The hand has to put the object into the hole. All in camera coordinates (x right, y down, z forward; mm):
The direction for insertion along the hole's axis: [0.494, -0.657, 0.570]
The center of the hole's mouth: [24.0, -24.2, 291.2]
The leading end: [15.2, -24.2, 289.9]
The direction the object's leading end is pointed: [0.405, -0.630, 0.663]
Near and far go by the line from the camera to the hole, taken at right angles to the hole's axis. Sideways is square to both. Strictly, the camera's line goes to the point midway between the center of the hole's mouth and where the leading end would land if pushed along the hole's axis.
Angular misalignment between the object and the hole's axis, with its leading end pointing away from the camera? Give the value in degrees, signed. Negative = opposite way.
+7
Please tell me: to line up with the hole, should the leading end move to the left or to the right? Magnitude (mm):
right, 7.0 mm
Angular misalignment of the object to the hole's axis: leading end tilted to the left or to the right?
left
